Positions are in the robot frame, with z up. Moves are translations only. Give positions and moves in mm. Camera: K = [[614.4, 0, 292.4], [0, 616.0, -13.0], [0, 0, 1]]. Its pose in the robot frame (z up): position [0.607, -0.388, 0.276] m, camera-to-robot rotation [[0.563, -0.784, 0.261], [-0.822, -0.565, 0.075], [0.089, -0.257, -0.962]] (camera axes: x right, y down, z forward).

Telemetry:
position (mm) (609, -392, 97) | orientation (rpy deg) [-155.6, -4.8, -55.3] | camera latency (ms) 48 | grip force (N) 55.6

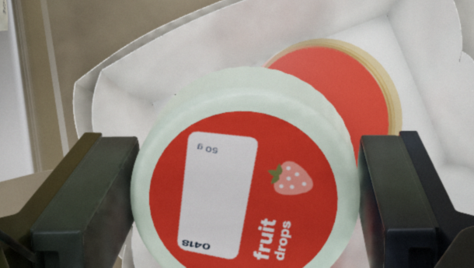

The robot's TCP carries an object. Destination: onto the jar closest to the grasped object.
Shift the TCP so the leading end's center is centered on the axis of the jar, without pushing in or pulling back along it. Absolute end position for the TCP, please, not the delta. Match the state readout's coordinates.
(634, -403, 97)

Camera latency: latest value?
48 ms
